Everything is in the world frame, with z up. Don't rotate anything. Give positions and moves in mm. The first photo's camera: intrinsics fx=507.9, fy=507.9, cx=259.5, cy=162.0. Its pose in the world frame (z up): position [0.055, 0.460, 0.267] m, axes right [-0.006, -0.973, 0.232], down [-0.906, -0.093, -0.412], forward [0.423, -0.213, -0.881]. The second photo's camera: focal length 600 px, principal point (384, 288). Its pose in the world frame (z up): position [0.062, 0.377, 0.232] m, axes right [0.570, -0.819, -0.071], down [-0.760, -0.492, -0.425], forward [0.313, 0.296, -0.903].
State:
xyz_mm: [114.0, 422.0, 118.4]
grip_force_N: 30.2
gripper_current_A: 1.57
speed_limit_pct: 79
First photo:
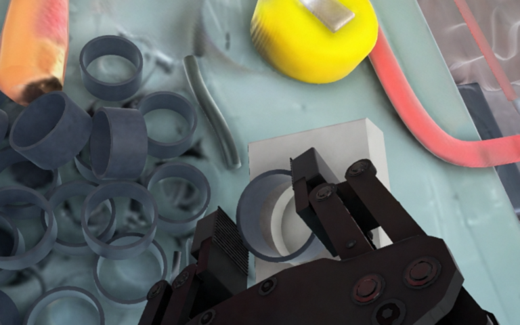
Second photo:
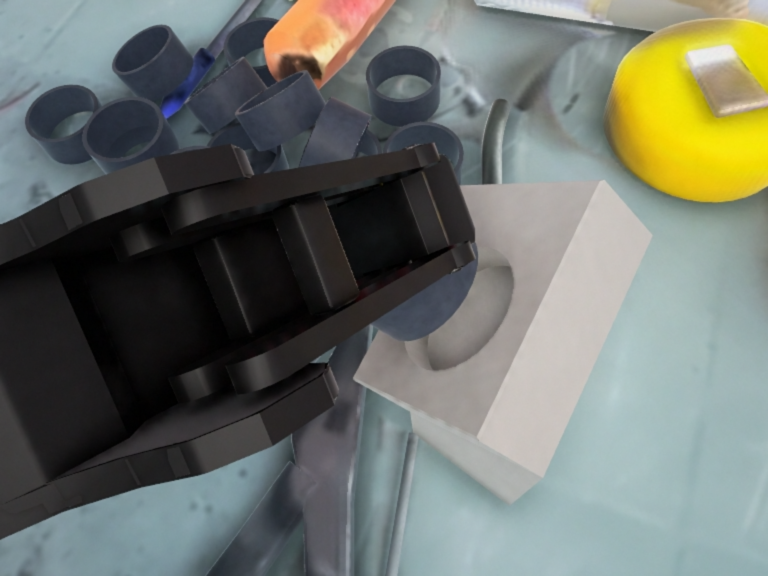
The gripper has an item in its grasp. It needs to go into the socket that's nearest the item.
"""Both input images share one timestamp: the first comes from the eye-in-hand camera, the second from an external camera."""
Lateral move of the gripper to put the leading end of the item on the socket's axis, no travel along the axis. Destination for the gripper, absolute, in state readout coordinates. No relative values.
[112.7, 419.7, 120.1]

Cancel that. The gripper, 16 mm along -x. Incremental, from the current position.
[-16.0, 0.0, 0.0]
